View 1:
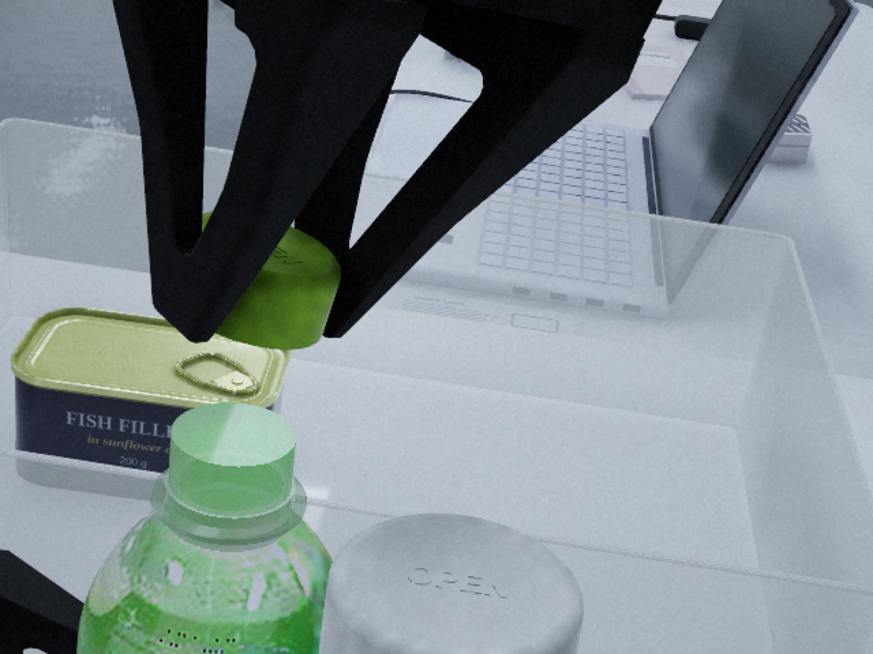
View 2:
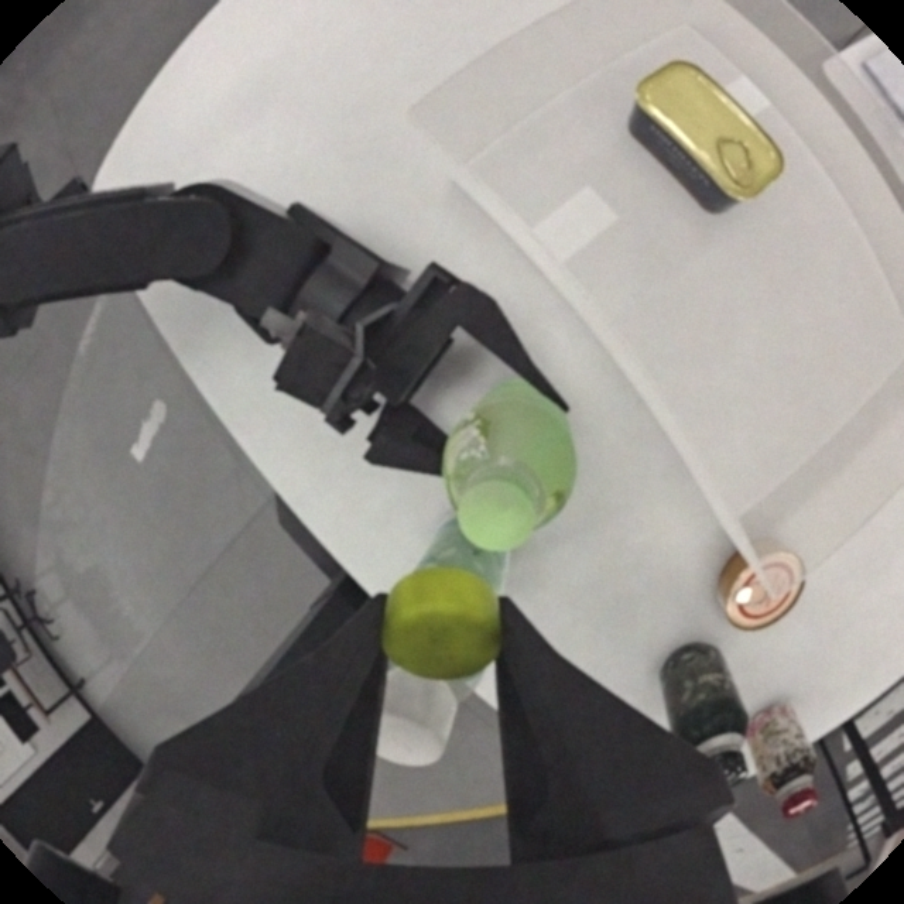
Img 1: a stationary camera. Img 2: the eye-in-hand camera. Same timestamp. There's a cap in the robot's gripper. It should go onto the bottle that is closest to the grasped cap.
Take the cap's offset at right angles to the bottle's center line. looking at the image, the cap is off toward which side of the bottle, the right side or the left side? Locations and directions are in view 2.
the left side
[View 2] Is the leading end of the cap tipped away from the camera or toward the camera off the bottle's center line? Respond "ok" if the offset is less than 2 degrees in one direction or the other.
Toward
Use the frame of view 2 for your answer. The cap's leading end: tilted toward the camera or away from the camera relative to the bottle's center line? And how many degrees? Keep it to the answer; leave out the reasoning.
3 degrees toward
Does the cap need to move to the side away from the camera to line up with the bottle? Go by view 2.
No
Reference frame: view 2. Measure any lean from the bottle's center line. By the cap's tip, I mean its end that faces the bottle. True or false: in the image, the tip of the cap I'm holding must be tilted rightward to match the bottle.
True
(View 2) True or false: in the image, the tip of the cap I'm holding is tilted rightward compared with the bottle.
False
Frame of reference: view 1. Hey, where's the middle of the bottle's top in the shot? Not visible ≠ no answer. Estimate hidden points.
(234, 433)
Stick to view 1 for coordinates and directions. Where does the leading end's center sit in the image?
(245, 309)
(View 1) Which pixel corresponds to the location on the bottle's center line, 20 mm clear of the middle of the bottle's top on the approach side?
(240, 346)
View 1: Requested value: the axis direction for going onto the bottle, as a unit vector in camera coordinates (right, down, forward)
[-0.12, 0.89, 0.43]
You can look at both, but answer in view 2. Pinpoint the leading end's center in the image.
(442, 610)
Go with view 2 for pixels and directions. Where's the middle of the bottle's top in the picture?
(496, 517)
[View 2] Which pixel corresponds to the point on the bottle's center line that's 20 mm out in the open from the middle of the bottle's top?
(488, 546)
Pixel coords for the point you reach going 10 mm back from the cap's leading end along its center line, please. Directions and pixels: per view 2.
(441, 637)
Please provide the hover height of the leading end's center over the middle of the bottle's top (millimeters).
35.8
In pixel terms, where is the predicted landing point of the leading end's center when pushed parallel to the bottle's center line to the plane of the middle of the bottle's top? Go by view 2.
(466, 547)
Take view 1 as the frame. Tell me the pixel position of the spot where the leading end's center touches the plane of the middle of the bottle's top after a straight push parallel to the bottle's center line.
(232, 472)
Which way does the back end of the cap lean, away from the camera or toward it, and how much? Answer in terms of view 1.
Away from the camera, 2 degrees.
